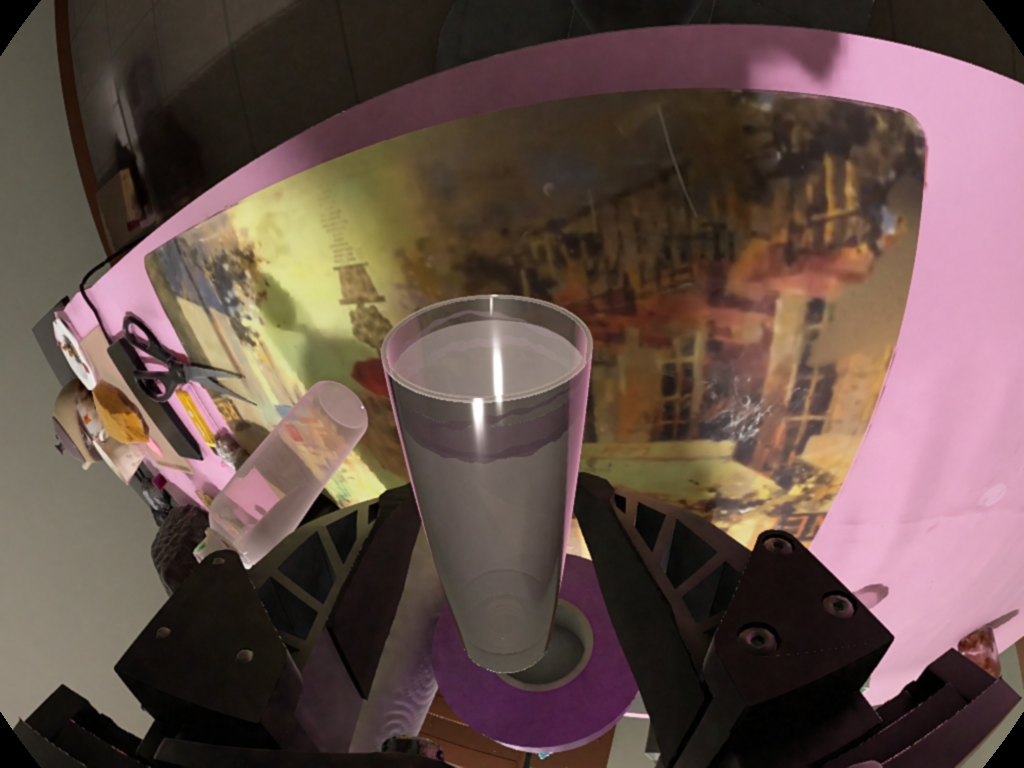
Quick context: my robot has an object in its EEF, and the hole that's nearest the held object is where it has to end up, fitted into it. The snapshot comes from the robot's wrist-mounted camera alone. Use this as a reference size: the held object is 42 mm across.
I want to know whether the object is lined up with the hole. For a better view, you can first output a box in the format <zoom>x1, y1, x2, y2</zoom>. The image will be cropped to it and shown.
<zoom>310, 350, 700, 740</zoom>
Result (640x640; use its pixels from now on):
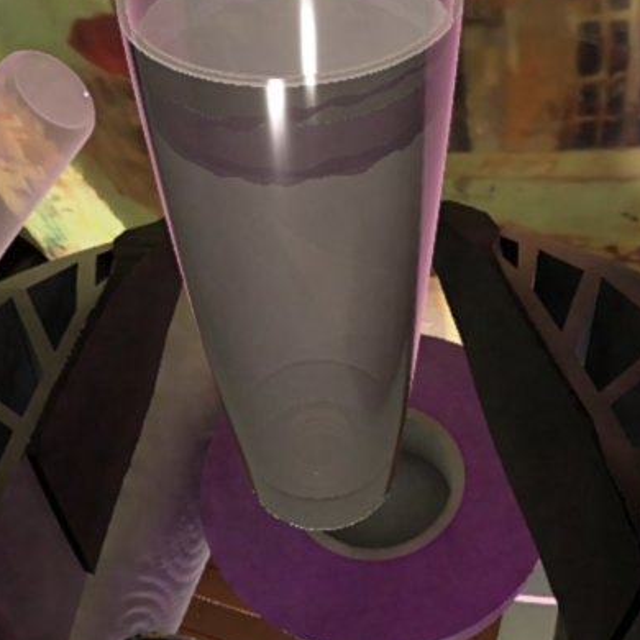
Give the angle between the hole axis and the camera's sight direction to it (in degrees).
20°
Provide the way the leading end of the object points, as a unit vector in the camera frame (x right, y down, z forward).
[0.01, 0.82, 0.58]
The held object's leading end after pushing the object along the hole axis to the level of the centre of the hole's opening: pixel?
[324, 468]
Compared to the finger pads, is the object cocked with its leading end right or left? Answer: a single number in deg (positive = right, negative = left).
0
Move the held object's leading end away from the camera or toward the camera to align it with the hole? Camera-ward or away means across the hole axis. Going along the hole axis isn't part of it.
Toward
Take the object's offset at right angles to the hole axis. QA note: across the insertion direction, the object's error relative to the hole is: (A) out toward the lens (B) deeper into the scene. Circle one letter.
B
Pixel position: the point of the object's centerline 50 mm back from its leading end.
[315, 382]
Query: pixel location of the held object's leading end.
[321, 461]
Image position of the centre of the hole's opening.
[375, 478]
